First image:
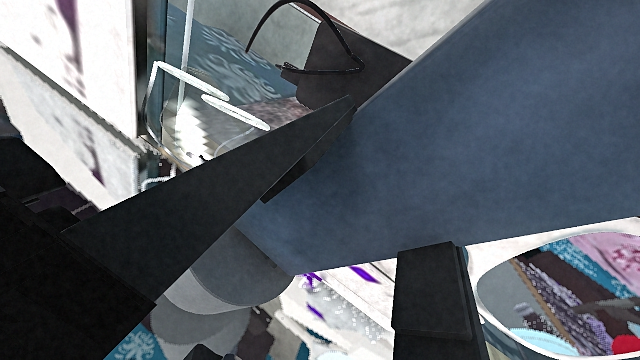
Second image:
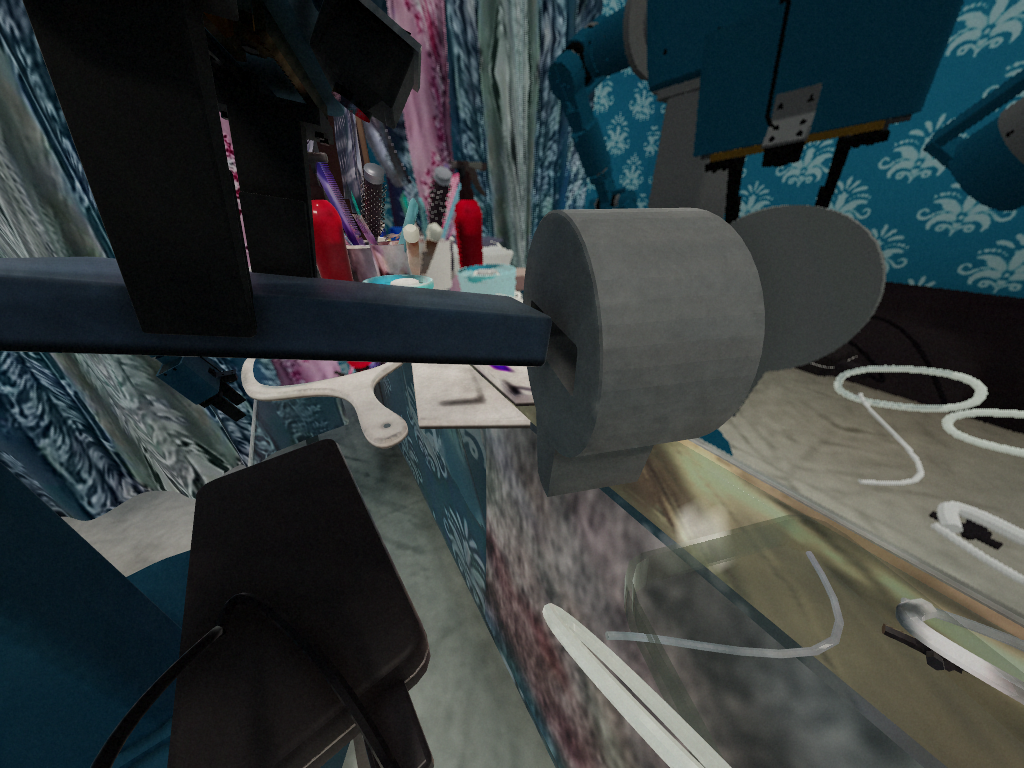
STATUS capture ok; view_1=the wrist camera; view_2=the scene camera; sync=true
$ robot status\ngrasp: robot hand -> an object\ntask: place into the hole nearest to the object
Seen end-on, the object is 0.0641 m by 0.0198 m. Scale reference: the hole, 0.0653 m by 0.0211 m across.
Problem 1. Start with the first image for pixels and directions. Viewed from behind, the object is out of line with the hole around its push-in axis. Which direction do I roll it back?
Clockwise
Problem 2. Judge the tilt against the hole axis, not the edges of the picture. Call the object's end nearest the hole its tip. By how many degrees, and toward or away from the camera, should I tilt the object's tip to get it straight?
10 degrees, toward the camera.
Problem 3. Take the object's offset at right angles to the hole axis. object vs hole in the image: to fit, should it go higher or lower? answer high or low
high
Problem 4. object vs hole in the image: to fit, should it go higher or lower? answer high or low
high
